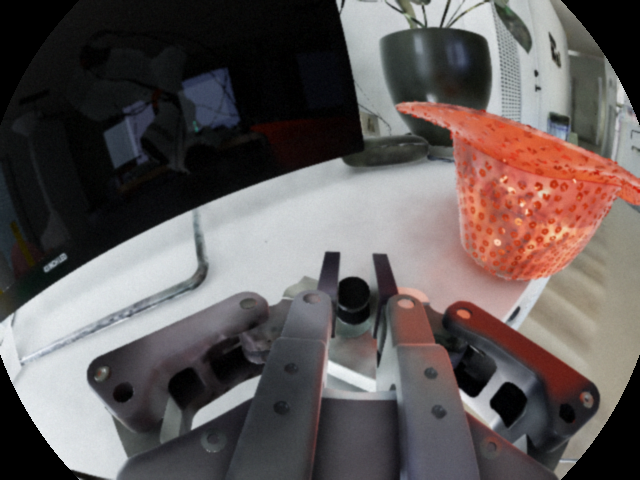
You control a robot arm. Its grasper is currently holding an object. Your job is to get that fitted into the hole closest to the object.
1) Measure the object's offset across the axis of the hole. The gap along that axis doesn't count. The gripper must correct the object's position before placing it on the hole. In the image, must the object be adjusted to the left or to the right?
To the left

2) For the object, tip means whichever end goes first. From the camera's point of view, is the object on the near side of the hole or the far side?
The far side.

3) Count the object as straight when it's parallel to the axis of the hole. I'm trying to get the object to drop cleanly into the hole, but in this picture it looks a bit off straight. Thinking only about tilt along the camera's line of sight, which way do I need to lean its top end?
Away from the camera
